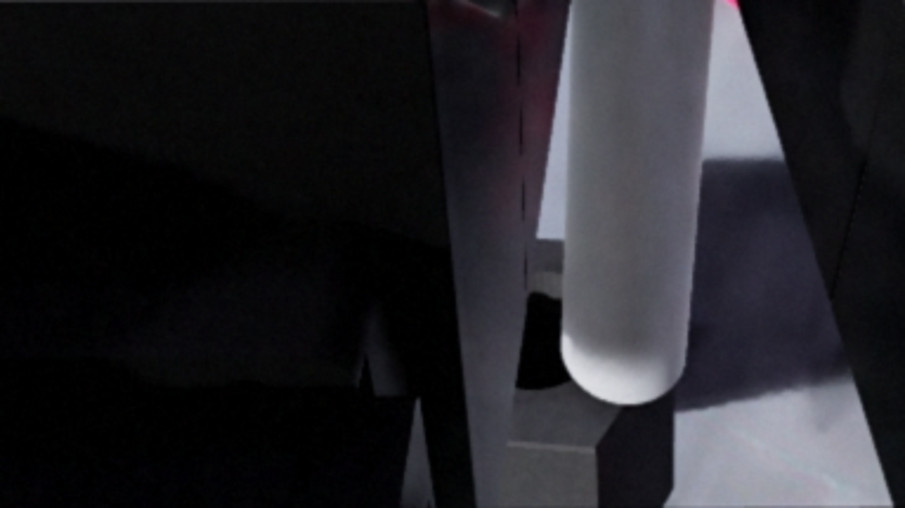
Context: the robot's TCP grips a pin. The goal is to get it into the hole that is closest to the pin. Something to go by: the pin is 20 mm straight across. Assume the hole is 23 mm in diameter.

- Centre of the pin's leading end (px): [623, 346]
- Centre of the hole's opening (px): [538, 326]
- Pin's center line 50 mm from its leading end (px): [638, 73]
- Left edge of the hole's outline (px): [469, 329]
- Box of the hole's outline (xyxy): [469, 271, 606, 390]
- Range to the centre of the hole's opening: 15.7 cm
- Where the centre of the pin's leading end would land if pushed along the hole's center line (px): [623, 354]
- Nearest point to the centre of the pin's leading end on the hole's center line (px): [537, 318]

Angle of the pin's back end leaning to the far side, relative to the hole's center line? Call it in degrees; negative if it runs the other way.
0

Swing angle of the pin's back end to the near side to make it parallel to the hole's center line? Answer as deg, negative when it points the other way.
0

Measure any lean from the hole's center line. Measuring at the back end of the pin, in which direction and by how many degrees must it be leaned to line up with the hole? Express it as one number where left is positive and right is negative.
+3°

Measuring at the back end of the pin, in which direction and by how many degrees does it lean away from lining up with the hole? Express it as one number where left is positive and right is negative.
-3°

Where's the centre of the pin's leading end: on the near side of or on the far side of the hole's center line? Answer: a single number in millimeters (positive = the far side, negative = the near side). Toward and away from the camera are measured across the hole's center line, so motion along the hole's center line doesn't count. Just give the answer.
-6.1
